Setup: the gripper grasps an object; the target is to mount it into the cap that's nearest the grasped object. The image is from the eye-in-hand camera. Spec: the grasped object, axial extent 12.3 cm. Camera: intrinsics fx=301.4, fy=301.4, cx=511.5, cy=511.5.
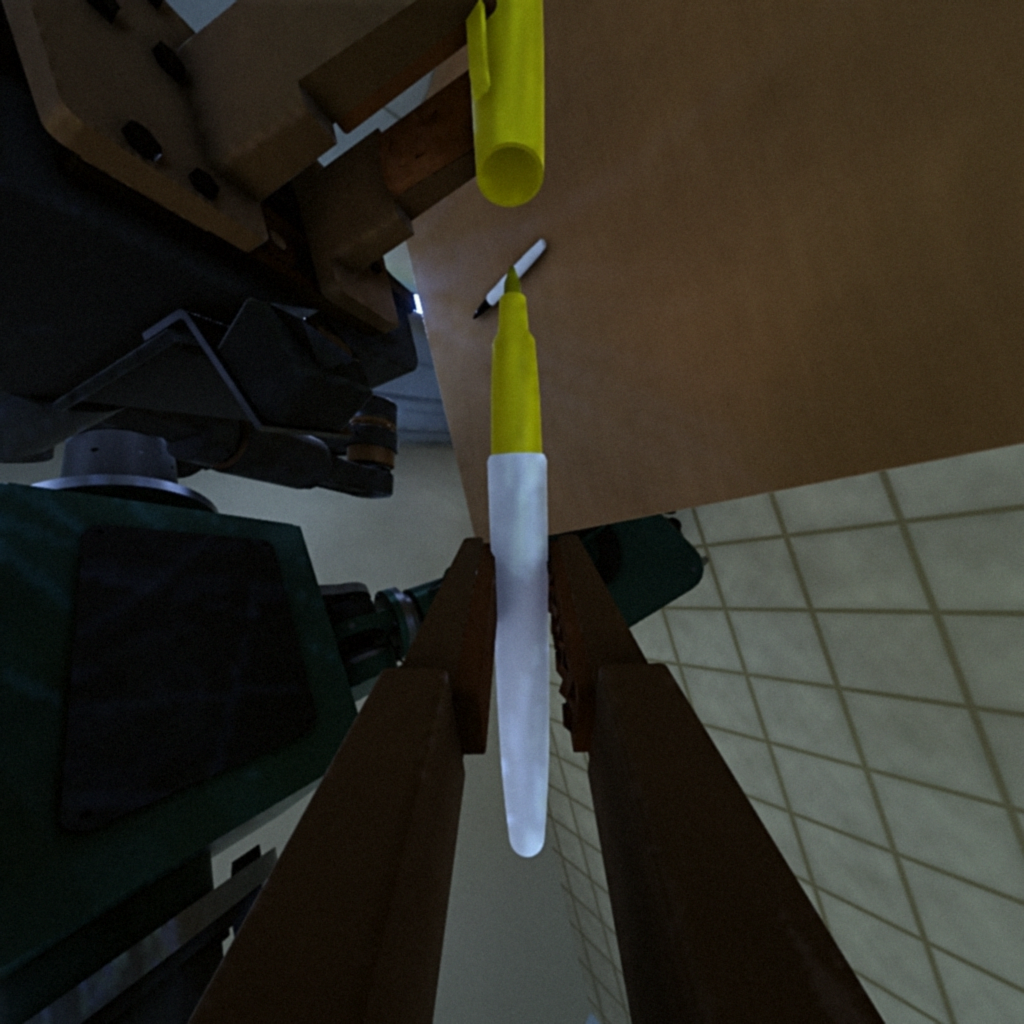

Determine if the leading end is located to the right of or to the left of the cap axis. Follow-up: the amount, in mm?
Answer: 0 mm

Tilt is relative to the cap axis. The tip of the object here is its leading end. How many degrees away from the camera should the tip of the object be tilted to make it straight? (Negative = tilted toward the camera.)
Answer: -3°

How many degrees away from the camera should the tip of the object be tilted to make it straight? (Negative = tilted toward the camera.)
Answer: -3°

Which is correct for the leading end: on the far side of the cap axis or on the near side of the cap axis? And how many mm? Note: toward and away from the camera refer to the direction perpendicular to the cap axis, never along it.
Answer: 3 mm to the near side

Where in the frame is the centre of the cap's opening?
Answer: (510,177)

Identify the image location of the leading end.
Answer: (511,267)

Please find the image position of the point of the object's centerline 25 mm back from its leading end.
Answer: (515,400)

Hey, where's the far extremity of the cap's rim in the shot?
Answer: (510,203)

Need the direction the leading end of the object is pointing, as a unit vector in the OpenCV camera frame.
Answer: [-0.03, -1.00, -0.09]

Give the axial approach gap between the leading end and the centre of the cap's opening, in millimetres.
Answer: 18

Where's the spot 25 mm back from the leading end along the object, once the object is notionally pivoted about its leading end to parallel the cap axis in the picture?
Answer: (515,402)

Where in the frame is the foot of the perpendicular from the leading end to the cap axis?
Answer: (512,277)

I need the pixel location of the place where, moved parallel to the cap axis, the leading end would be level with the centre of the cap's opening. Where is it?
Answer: (508,161)

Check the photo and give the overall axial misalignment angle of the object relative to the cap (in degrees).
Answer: 3
